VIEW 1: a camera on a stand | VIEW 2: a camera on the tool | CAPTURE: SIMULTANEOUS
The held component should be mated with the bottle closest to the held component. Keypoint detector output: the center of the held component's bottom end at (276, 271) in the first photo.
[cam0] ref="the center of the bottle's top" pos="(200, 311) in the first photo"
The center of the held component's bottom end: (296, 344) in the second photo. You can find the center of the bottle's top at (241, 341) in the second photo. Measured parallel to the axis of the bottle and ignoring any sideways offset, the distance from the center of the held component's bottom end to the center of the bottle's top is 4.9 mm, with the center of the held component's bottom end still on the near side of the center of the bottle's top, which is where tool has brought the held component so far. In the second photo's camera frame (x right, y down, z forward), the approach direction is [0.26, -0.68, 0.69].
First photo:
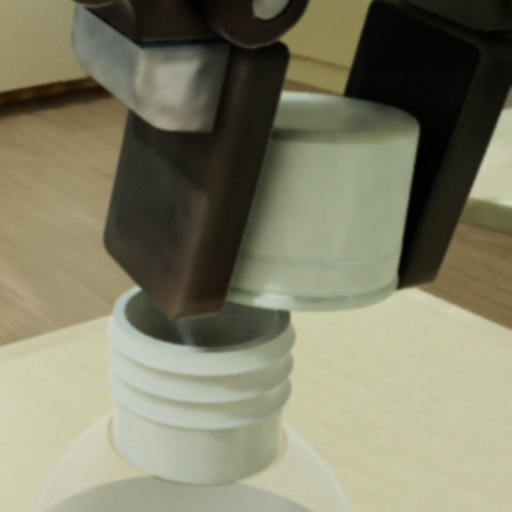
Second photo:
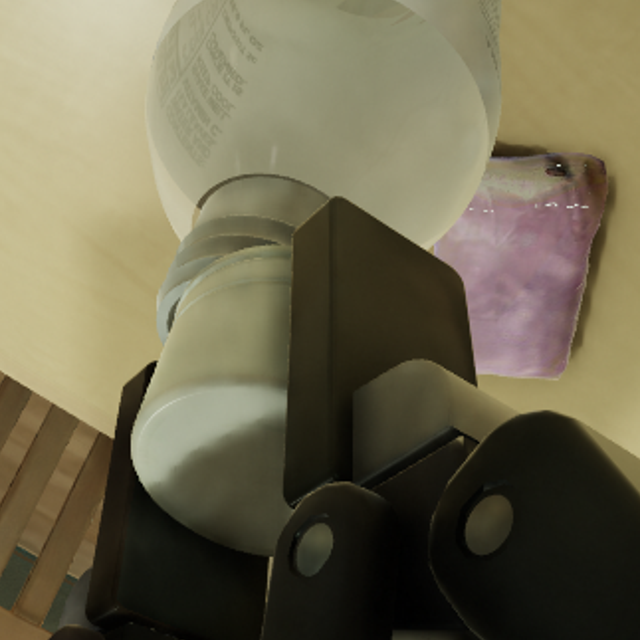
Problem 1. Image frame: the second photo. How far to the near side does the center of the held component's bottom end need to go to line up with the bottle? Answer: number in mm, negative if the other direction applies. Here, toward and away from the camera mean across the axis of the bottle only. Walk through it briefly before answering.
The second photo: leading end at (296, 344), bottle at (241, 341)
The first photo: leading end at (276, 271), bottle at (200, 311)
Let g be the gap along the axis, d the offset away from the second photo's camera, and s the offset to the right in the second photo
s ≈ 7.2 mm
In the second photo it looks -1.9 mm out along the axis: 0.77 g + 0.64 d - 0.02 s = -1.9
In the first photo it looks 6.2 mm out along the axis: 0.9 g - 0.39 d - 0.22 s = 6.2
Solving: g = 4.9 mm, d = -8.6 mm
Final answer: -8.6
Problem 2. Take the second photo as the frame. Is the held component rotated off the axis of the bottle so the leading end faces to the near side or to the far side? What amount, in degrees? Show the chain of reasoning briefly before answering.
If it were straight, the held component would be seen about 49° from end-on
It's seen about 43° from end-on
Its tail end leans 49 - 43 = 6° to the near side, so its leading end points to the far side
Final answer: far side, 6 degrees
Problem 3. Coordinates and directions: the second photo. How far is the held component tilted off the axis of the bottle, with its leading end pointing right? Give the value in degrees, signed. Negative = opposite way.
-1
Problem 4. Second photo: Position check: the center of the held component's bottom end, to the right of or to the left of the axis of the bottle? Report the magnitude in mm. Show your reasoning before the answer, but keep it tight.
Leading end at (296, 344), bottle at (241, 341)
Gap along the axis ≈ 4.9 mm
Pushed straight on, it lands at (304, 317)
Its miss has a component of 52.6 px right
Scale that way ≈ 7.35 px/mm
Offset = 52.6 / 7.35 = 7.2 mm
Final answer: right, 7.2 mm
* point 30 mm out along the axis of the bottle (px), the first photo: (207, 107)
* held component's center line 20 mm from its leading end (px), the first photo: (295, 133)
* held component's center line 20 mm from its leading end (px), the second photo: (265, 459)
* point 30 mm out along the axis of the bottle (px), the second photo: (179, 521)
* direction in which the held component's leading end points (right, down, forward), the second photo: [0.23, -0.60, 0.76]
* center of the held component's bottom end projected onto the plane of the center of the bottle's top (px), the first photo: (274, 301)
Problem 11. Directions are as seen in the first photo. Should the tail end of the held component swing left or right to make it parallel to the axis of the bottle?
left
